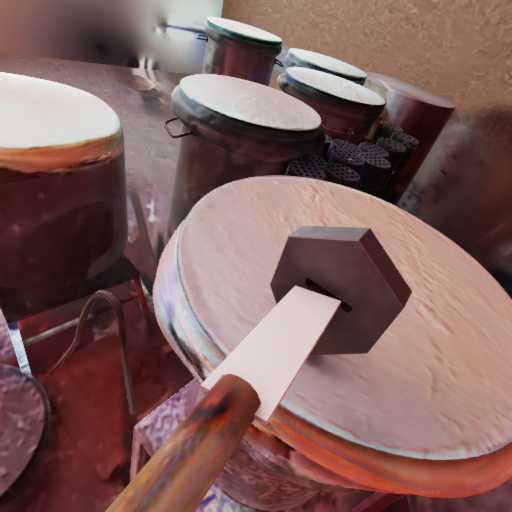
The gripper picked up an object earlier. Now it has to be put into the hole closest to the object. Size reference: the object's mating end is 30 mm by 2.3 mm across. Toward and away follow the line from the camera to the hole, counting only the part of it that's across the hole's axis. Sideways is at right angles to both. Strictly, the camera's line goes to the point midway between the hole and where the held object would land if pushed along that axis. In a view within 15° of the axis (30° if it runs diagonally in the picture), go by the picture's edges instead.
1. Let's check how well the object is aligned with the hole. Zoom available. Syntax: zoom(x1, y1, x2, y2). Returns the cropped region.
zoom(160, 230, 400, 470)
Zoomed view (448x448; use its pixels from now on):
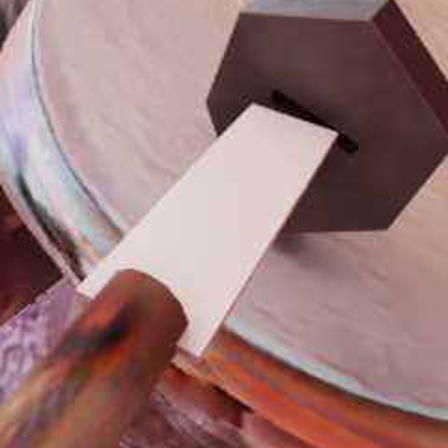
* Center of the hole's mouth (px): (313,121)
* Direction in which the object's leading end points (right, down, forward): [0.49, -0.36, 0.79]
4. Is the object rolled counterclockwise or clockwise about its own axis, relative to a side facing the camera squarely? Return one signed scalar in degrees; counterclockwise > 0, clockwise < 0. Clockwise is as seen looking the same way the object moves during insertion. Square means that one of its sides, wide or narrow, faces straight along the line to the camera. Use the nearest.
22
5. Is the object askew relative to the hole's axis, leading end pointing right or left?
Left
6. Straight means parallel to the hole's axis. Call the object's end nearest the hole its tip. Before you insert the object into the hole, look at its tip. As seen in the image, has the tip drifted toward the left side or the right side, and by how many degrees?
The left side, 3 degrees
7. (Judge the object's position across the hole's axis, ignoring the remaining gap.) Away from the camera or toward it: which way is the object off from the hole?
toward
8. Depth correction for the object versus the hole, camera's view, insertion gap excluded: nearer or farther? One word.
farther
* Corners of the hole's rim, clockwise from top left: (274,88), (360,145), (352,156), (269,99)
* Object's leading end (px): (293,120)
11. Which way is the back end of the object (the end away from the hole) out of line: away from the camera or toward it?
Toward it
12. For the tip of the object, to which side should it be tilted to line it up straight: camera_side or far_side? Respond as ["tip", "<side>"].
["tip", "camera_side"]
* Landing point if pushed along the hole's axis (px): (303,108)
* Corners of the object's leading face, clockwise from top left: (251,103), (338,132), (337,137), (251,108)
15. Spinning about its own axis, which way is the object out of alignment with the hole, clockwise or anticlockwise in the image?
It's out anticlockwise.
